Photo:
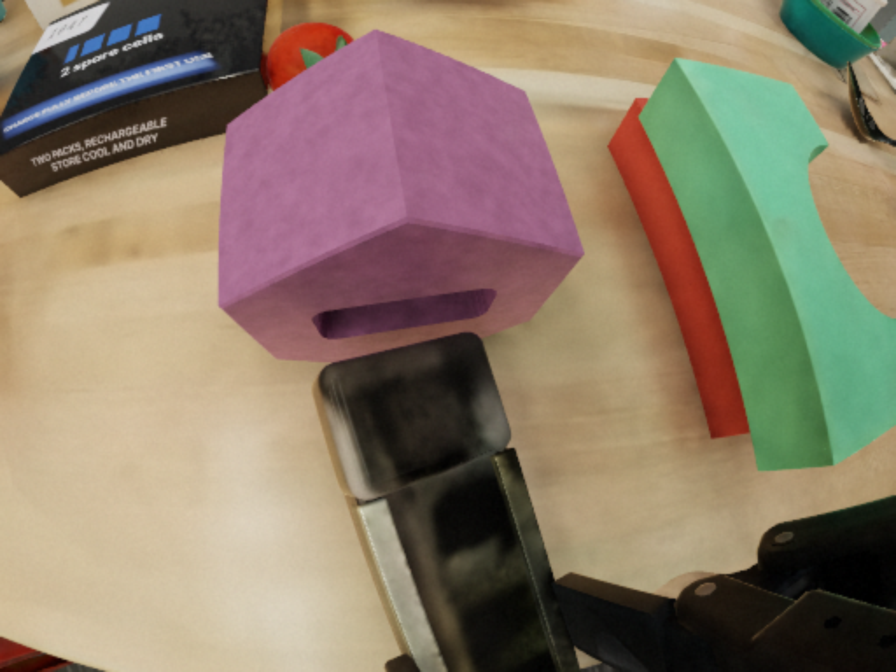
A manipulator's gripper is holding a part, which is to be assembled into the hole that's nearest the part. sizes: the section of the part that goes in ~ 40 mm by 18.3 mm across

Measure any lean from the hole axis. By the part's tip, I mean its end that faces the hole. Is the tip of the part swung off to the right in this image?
No.

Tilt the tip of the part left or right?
Right

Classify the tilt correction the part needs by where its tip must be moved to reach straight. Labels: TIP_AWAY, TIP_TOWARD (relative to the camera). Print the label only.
TIP_AWAY

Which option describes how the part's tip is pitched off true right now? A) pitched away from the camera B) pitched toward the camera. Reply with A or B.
B

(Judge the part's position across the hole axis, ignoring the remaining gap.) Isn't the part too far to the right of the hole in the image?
No

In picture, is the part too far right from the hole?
No

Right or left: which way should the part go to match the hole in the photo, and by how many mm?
Right, 3.9 mm

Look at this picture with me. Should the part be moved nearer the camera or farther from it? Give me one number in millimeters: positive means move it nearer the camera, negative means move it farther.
-4.0 mm
